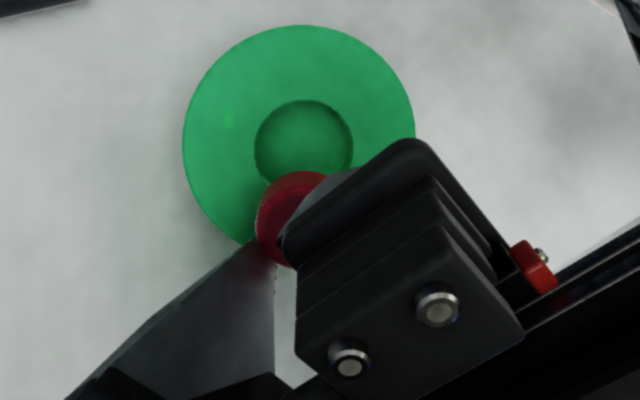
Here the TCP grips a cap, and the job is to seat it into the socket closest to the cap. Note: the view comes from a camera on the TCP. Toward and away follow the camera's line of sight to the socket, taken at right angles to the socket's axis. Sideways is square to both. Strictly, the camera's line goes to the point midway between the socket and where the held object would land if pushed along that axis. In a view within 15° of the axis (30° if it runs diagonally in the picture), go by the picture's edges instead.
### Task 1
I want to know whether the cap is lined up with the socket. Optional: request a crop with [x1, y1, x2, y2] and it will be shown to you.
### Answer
[140, 20, 520, 400]
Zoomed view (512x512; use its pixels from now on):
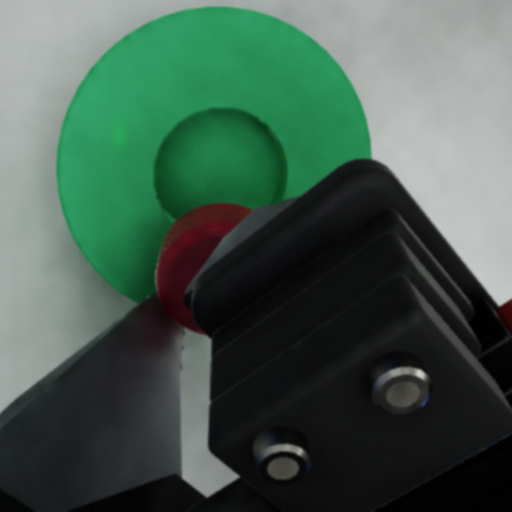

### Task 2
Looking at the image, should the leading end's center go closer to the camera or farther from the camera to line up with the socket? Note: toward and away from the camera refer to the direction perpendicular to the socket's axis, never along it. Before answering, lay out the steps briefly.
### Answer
Leading end at x=222, y=260, socket at x=221, y=176
Gap along the axis ≈ 7.6 mm
Pushed straight in, it lands at x=218, y=251
Its miss has a component of 62.9 px farther from the camera
Scale that way ≈ 3.81 px/mm
Offset = 62.9 / 3.81 = 16.5 mm
Final answer: Closer

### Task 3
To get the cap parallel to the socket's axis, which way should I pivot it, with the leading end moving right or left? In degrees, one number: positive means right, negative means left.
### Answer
-14

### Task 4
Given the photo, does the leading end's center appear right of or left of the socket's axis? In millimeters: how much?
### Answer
10.1 mm left

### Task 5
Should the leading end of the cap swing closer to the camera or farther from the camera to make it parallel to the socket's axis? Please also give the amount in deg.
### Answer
4° farther

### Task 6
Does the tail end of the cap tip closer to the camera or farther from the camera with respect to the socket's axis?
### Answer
Farther

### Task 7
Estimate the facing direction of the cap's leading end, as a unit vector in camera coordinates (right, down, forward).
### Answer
[0.00, -0.46, 0.89]

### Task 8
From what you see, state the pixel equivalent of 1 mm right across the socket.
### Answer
4.1

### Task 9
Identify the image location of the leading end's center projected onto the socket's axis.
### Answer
x=226, y=183
